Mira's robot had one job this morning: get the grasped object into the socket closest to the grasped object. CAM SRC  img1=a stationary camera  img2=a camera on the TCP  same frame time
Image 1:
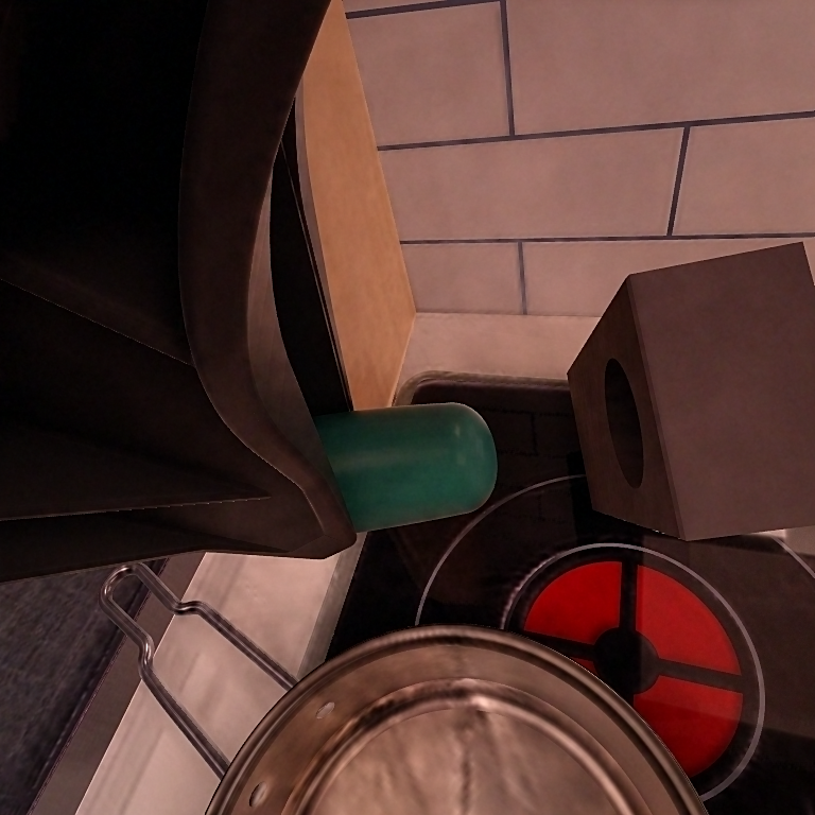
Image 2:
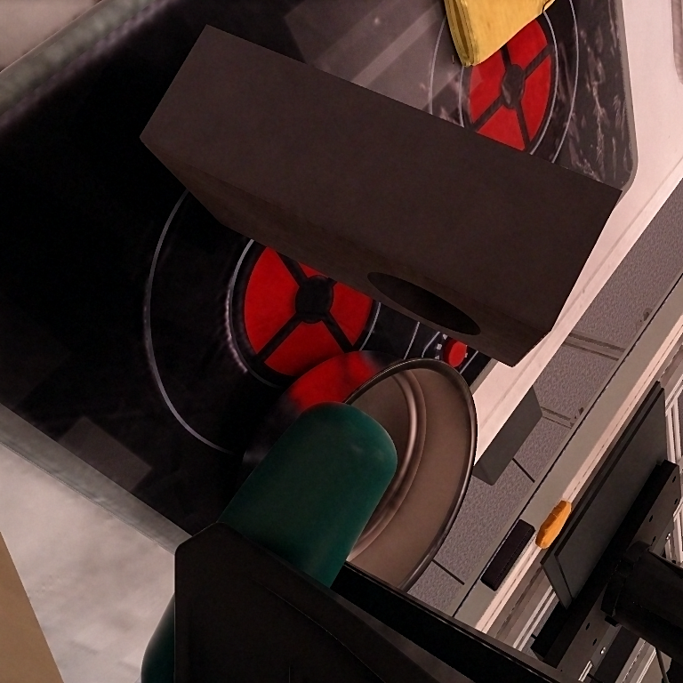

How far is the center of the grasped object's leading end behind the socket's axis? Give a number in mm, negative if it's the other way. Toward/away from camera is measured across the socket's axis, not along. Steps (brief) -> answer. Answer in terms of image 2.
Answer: Image 2: leading end at [365, 412], socket at [422, 304]
Image 1: leading end at [495, 452], socket at [622, 423]
Let g be the gap along the axis, d the offset away from image 2's camera, and s the offset to the right in image 2
s ≈ 0.0 mm
In image 2 it looks 24.9 mm out along the axis: 0.98 g + 0.2 d = 24.9
In image 1 it looks 1.9 mm across the axis (down is positive): 1.0 d + 0.07 s = 1.9
Solving: g = 25.0 mm, d = 1.9 mm
Answer: 1.9
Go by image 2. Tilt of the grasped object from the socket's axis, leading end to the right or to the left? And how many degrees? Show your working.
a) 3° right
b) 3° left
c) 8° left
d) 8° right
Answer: Leading end at [365, 412]
30 mm back along its center line: [287, 541]
If it were straight, that would be at [294, 545]
The difference has a component of 8.1 px to the left
At about 5.02 px/mm, that's 8.1 / 5.02 = 1.6 mm
Its tail end leans asin(1.6 / 30) = 3° that way, so its leading end points to the right
Answer: a
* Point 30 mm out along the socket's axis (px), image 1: [469, 446]
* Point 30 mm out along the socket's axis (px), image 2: [353, 434]
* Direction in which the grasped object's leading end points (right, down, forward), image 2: [0.52, -0.85, 0.08]
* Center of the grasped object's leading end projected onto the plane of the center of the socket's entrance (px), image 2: [422, 306]
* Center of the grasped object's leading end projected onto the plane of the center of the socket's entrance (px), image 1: [623, 432]
